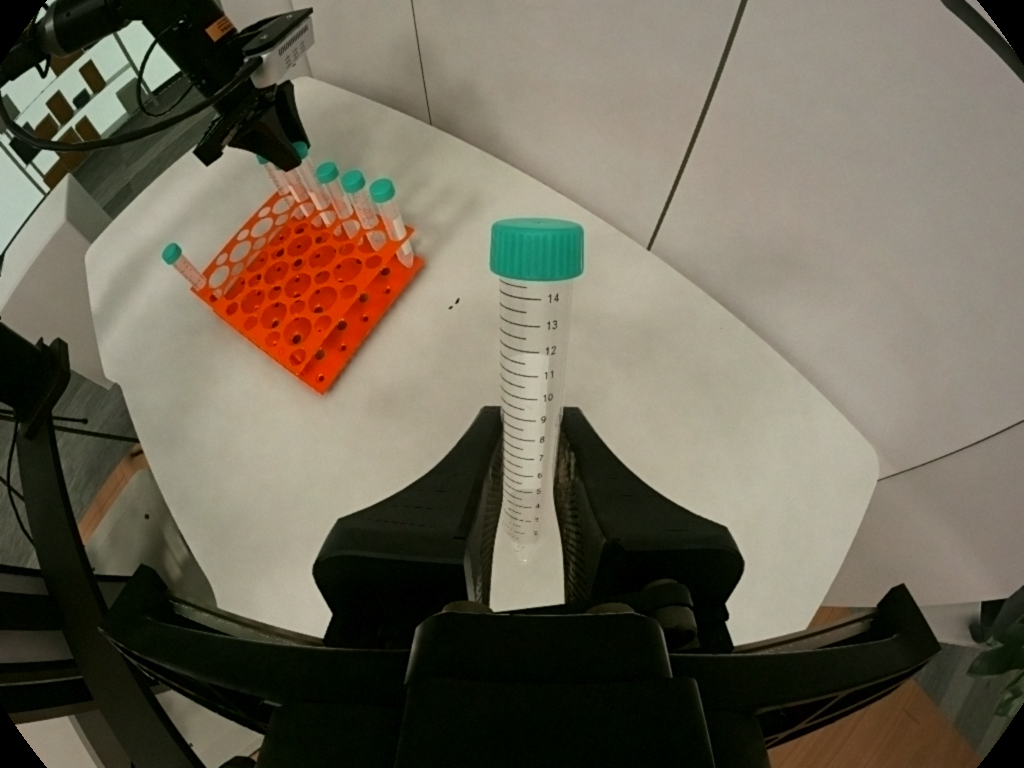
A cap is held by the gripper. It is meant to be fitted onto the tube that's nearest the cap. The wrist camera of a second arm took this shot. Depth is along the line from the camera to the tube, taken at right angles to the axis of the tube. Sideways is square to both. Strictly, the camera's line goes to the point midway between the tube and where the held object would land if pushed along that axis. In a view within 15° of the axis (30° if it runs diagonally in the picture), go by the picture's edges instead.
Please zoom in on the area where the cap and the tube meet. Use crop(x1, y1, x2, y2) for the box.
crop(250, 120, 350, 220)
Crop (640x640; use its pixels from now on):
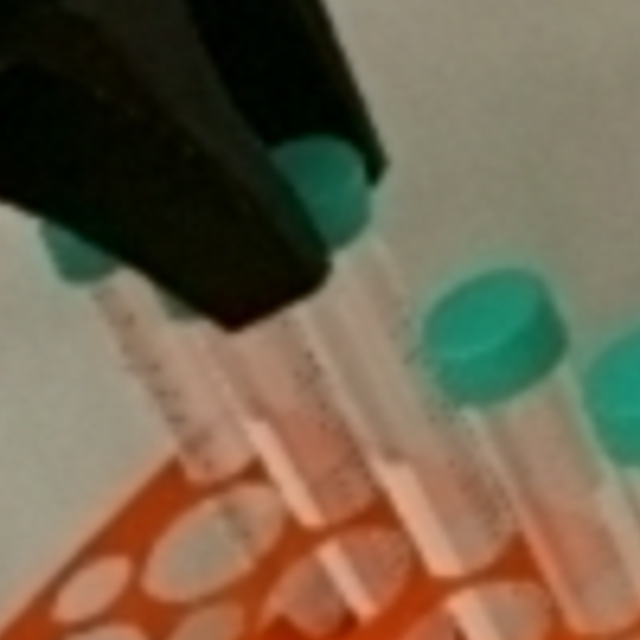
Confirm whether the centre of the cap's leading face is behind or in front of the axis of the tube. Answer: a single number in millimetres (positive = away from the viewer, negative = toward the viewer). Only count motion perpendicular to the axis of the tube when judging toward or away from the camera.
4.2
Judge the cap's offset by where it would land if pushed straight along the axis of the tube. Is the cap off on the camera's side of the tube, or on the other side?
the other side
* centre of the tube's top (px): (336, 270)
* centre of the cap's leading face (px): (308, 226)
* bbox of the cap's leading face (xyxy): [242, 185, 374, 268]
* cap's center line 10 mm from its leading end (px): (295, 175)
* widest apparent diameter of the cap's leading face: 139 px
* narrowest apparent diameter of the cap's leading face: 71 px
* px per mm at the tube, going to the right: 6.6
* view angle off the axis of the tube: 60°
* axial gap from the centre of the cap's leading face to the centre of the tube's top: 7.6 mm
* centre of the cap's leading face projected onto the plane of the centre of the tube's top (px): (325, 261)
